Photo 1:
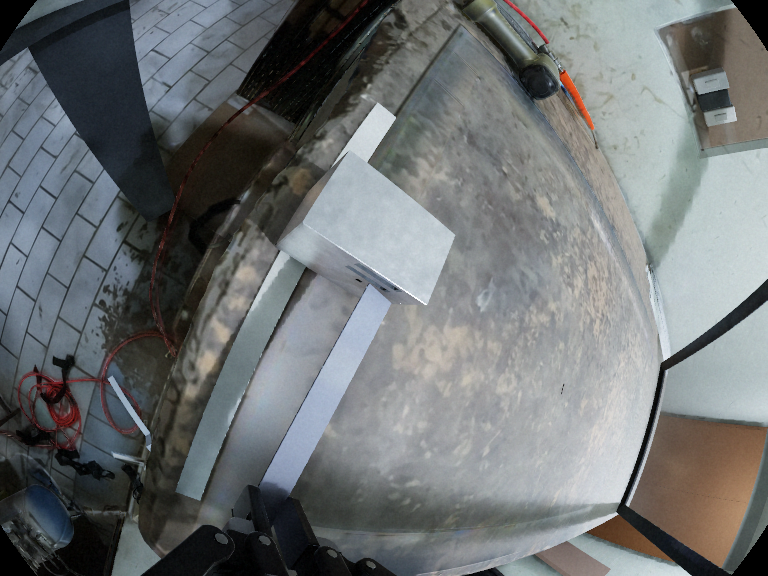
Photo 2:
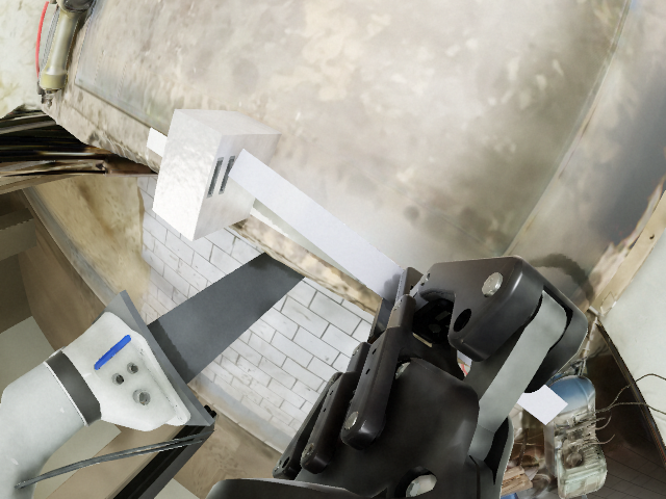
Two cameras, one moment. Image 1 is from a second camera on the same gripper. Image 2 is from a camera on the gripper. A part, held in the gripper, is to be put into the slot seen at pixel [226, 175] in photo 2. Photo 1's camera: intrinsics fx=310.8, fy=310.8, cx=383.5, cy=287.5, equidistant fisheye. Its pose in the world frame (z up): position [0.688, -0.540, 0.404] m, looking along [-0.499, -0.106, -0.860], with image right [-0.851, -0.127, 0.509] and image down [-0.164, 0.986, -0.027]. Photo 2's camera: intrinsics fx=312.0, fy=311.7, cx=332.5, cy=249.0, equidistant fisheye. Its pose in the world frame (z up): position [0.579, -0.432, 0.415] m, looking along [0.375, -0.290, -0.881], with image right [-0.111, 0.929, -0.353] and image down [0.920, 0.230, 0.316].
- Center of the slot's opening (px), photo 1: (368, 279)
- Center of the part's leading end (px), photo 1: (380, 293)
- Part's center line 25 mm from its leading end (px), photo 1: (358, 333)
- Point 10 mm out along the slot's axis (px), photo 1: (360, 296)
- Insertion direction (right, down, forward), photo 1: [0.41, -0.87, 0.27]
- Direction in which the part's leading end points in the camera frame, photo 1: [0.44, -0.82, 0.35]
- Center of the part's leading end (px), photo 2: (235, 162)
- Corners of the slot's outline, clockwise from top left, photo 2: (229, 159), (234, 158), (223, 190), (219, 192)
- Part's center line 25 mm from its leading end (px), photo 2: (263, 183)
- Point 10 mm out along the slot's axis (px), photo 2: (237, 182)
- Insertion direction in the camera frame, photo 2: [-0.84, -0.53, 0.14]
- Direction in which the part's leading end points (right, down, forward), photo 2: [-0.78, -0.61, 0.15]
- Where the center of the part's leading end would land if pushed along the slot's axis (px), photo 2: (232, 160)
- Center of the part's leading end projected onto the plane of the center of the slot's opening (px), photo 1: (382, 289)

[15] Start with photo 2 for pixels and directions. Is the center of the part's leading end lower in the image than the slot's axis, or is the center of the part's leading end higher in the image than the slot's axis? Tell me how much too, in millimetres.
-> 10 mm higher

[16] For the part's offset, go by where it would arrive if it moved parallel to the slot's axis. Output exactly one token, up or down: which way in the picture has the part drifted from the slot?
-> up

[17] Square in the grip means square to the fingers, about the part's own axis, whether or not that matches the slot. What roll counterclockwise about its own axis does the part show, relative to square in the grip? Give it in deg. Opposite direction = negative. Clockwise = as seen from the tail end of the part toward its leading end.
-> -11.0

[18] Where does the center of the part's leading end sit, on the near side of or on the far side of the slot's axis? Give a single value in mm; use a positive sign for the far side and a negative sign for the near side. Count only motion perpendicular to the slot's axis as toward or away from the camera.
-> -3

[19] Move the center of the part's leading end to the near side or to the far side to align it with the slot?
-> Far side

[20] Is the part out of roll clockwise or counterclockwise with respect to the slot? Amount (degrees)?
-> 11.7° clockwise

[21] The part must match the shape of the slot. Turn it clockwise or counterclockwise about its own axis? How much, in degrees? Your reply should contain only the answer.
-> 11.7° counterclockwise

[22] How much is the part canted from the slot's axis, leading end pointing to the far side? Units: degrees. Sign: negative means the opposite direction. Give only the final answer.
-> 0.8

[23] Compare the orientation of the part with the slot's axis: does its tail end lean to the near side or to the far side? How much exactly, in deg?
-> 0.8° to the near side

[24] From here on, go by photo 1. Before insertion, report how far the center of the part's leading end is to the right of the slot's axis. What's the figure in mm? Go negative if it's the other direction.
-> 9

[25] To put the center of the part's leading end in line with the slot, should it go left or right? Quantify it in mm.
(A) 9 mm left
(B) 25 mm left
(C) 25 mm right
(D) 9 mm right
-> A
